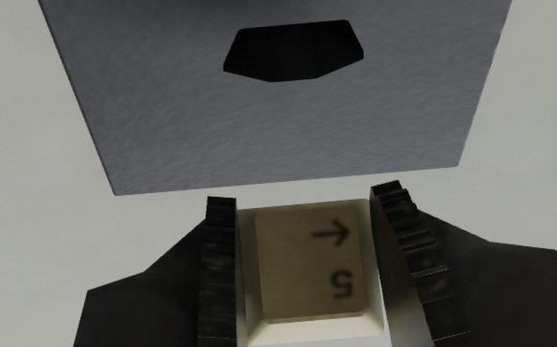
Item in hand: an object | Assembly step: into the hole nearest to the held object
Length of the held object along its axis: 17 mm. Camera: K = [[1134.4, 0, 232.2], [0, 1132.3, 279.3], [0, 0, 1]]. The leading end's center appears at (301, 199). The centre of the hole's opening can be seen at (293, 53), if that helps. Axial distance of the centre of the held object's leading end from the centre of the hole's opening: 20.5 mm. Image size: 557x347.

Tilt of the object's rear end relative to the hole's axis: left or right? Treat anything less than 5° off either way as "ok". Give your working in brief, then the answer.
Leading end at (301, 199)
10 mm back along its center line: (308, 278)
If it were straight, that would be at (308, 277)
The difference has a component of 0.0 px right
At about 8.41 px/mm, that's 0.0 / 8.41 = 0.0 mm
Its rear end leans asin(0.0 / 10) = 0° that way
=> ok

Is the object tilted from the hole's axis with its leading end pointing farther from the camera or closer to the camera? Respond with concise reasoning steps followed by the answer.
Leading end at (301, 199)
10 mm back along its center line: (308, 278)
If it were straight, that would be at (308, 277)
The difference has a component of 1.5 px farther from the camera
At about 2.66 px/mm, that's 1.5 / 2.66 = 0.6 mm
Its rear end leans asin(0.6 / 10) = 3° that way, so its leading end points closer to the camera
=> closer

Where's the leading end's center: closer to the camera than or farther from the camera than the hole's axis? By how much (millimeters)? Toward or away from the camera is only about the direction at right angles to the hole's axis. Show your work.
Leading end at (301, 199), hole at (293, 53)
Gap along the axis ≈ 20.5 mm
Pushed straight in, it lands at (286, 51)
Its miss has a component of 2.4 px closer to the camera
Scale that way ≈ 3.95 px/mm
Offset = 2.4 / 3.95 = 0.6 mm
=> 0.6 mm closer

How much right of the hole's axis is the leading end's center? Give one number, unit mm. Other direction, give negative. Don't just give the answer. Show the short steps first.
Leading end at (301, 199), hole at (293, 53)
Gap along the axis ≈ 20.5 mm
Pushed straight in, it lands at (286, 51)
Its miss has a component of 6.3 px left
Scale that way ≈ 7.84 px/mm
Offset = 6.3 / 7.84 = 0.8 mm
=> -0.8
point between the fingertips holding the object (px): (303, 230)
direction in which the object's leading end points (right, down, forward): [-0.08, -0.96, 0.27]
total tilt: 3°
